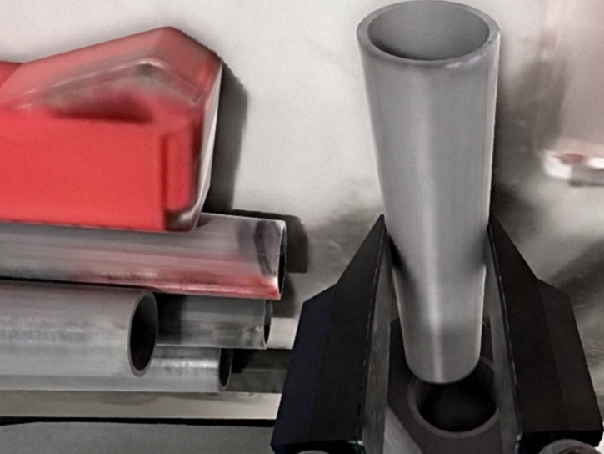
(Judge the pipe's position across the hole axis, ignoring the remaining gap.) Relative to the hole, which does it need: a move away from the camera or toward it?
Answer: toward
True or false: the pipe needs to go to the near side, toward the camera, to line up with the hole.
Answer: True
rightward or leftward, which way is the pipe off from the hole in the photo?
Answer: leftward
